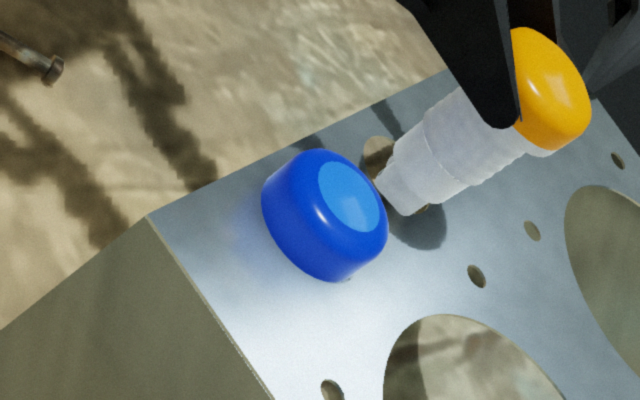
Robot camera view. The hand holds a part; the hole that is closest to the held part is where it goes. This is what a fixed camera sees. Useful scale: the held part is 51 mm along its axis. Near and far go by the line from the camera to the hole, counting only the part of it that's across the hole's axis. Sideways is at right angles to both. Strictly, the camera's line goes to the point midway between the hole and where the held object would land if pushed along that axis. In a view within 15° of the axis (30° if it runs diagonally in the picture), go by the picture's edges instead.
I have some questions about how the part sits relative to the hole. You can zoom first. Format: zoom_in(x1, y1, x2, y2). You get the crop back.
zoom_in(330, 0, 590, 260)
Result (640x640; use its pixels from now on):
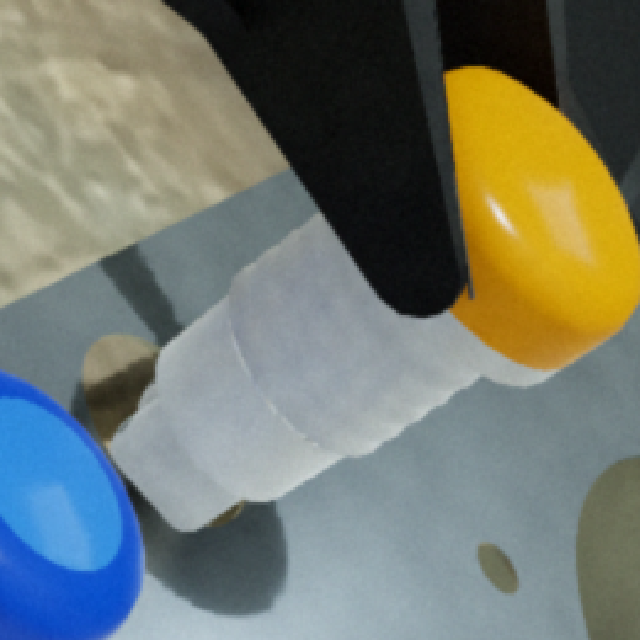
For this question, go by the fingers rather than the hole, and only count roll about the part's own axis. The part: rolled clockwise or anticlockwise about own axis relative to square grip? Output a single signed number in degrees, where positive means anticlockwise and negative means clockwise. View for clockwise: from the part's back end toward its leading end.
10
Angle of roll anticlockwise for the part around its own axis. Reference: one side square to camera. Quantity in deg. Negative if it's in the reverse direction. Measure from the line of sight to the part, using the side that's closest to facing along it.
12
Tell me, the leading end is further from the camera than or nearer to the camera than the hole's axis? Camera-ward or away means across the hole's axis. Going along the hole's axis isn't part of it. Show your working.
Leading end at (159, 465), hole at (165, 429)
Gap along the axis ≈ 0.4 mm
Pushed straight in, it lands at (156, 468)
Its miss has a component of 30.8 px nearer to the camera
Scale that way ≈ 5.5 px/mm
Offset = 30.8 / 5.5 = 5.6 mm
Answer: nearer
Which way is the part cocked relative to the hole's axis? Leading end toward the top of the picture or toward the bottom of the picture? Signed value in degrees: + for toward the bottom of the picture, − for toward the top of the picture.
-1
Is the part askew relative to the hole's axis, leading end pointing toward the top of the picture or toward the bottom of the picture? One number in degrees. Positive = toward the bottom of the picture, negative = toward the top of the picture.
-1
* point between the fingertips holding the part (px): (505, 257)
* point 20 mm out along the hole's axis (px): (313, 317)
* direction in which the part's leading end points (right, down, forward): [-0.66, 0.49, 0.57]
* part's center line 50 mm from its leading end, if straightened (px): (556, 169)
